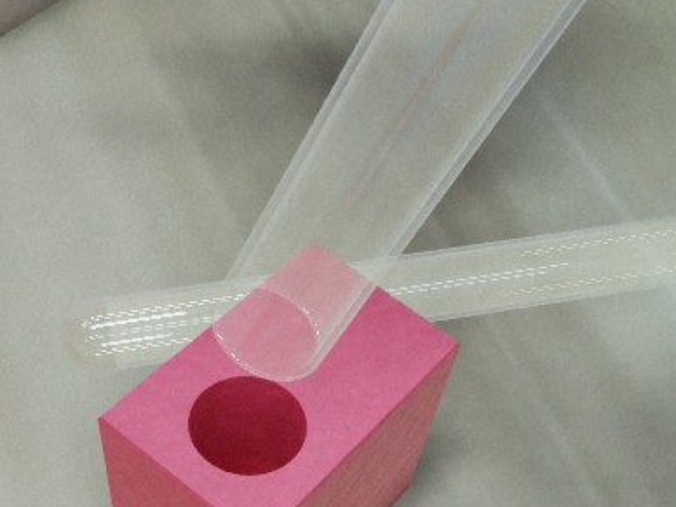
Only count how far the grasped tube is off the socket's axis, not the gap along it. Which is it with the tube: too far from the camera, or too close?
Too far from the camera, 2 mm.

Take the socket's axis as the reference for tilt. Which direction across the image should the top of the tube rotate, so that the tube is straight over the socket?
Left

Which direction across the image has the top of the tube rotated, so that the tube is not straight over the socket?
Right

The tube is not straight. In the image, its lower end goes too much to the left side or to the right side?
left

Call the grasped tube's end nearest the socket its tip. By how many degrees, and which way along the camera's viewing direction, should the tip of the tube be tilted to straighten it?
2° away from the camera

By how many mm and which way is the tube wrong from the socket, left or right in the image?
2 mm right

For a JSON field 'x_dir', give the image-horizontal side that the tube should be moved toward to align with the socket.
left

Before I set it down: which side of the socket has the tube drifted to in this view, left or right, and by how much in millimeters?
Right, 2 millimeters
